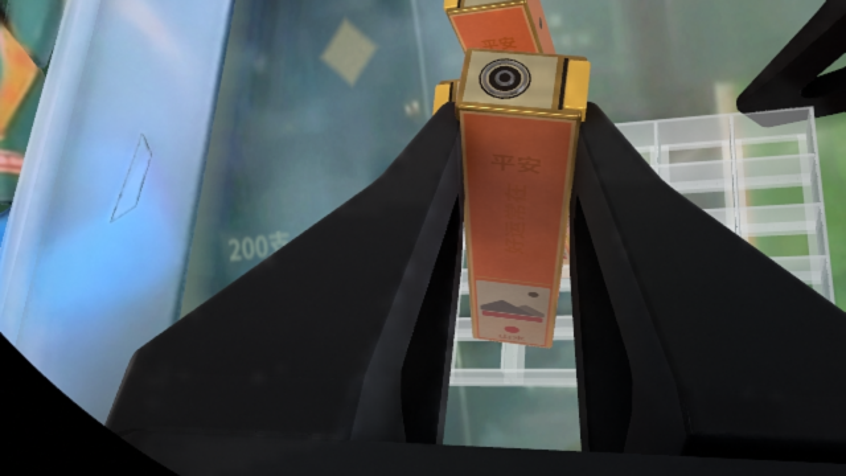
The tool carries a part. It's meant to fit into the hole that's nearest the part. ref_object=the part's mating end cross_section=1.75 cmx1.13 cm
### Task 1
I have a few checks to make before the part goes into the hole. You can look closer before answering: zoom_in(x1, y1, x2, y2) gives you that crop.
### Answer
zoom_in(340, 146, 670, 476)
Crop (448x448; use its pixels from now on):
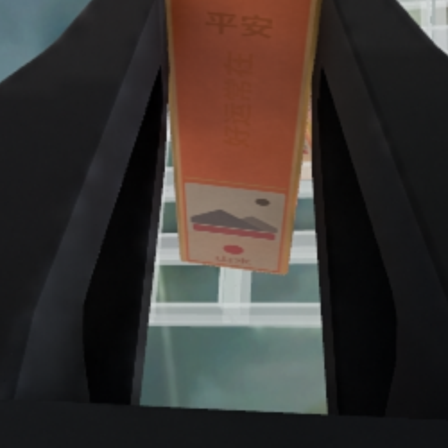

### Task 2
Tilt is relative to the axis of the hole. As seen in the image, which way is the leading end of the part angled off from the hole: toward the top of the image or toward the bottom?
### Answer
bottom

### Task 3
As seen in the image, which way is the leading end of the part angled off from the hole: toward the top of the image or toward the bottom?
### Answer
bottom

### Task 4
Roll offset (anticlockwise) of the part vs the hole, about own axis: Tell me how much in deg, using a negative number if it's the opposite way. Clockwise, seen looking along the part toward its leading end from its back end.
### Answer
-4

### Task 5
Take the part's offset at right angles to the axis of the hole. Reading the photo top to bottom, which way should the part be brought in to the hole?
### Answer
Toward the top

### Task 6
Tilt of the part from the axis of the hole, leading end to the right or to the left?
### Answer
Left

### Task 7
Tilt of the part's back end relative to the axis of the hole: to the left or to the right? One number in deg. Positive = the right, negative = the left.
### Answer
14

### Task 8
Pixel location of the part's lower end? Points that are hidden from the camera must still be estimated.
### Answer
(237, 238)

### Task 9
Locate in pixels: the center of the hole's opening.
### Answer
(272, 268)

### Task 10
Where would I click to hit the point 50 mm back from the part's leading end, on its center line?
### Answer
(242, 73)

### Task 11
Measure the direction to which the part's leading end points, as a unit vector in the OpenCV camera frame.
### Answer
[0.08, 0.50, 0.86]

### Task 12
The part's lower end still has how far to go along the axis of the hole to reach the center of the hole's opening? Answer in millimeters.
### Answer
28.7 mm

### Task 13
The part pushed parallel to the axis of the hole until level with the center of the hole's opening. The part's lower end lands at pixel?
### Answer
(271, 289)

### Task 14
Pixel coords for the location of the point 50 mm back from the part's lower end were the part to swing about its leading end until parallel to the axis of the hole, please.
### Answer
(149, 107)
